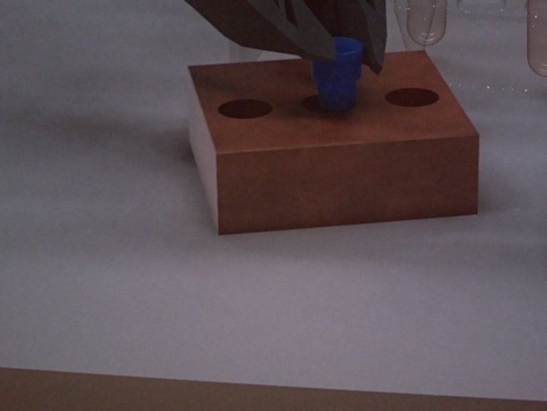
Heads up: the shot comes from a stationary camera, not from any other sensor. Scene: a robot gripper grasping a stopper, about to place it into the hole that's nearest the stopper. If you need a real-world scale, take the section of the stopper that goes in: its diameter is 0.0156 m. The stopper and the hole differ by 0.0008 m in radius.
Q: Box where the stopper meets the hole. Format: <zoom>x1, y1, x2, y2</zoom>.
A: <zoom>240, 10, 390, 160</zoom>
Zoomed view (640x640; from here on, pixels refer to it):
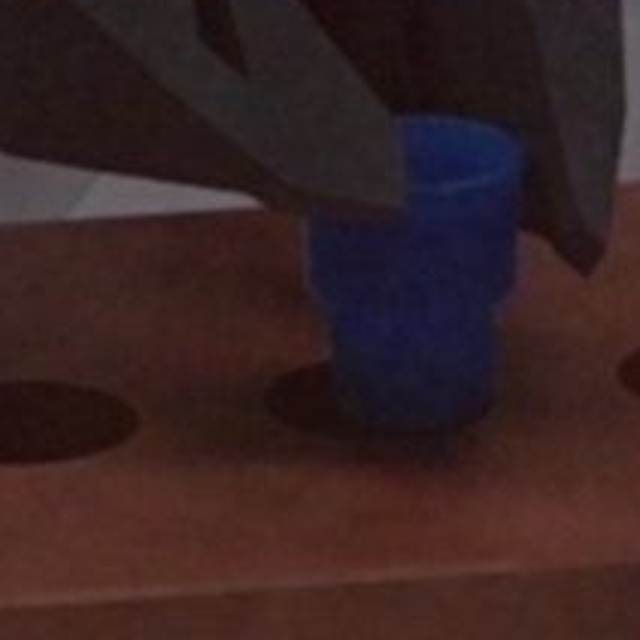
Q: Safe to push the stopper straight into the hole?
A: No. Move the stopper 2 mm left and 8 mm farther from the camera. Then guide it straight in.
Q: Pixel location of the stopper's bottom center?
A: [413, 406]
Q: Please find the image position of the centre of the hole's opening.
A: [379, 397]
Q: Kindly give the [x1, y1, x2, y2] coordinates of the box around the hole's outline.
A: [262, 356, 495, 439]
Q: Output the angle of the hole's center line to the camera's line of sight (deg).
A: 69°
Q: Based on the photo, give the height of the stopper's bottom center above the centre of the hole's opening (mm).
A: 2 mm
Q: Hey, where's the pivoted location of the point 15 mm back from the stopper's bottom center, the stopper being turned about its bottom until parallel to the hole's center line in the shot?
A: [411, 212]
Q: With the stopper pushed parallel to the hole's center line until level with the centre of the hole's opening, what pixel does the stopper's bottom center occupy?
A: [413, 436]
